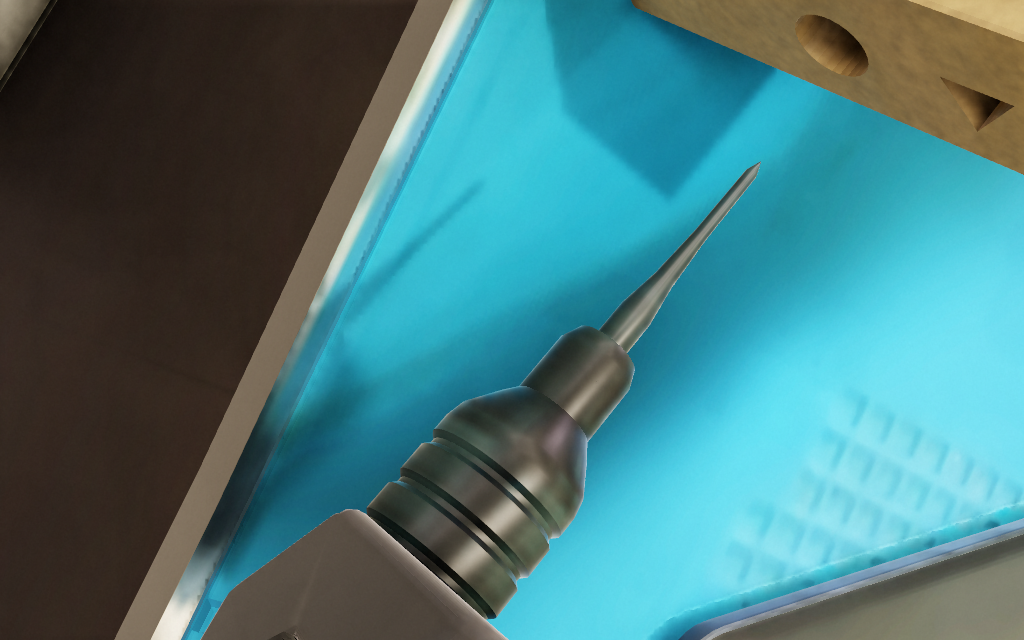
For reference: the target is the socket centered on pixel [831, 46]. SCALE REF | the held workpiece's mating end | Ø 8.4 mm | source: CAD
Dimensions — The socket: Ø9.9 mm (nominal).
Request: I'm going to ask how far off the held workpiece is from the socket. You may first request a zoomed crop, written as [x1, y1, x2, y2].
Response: [410, 0, 970, 560]
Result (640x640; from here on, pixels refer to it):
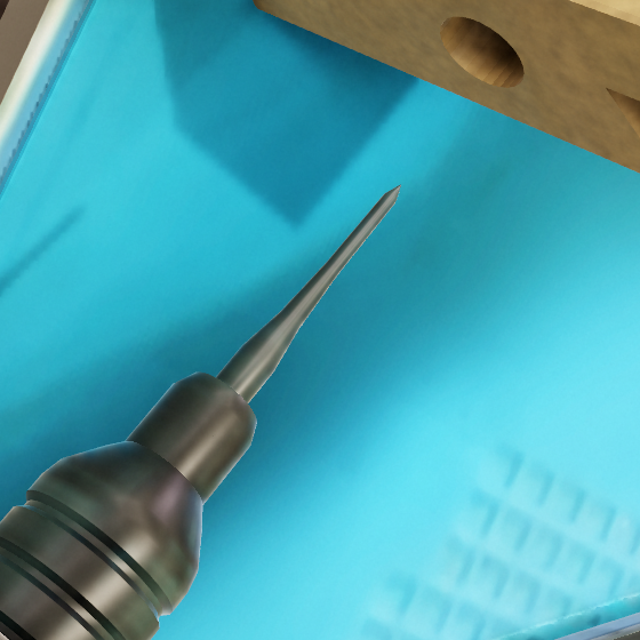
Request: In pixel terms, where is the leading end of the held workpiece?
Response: [401, 184]
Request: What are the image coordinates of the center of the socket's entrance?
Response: [481, 52]
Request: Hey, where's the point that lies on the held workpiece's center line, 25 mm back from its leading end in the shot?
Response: [239, 380]
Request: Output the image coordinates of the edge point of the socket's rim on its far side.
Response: [466, 71]
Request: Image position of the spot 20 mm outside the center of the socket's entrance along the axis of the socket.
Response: [362, 200]
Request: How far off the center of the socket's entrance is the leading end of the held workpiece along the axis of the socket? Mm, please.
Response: 20 mm
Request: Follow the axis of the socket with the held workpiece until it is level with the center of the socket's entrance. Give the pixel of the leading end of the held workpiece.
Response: [527, 27]
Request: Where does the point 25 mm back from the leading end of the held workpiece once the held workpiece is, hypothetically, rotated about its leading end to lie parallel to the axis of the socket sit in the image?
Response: [233, 393]
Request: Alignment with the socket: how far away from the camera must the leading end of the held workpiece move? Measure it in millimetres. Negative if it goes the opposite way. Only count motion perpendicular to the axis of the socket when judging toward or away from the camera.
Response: 9
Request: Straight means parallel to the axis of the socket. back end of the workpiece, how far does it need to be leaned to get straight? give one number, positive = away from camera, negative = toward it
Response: +10°
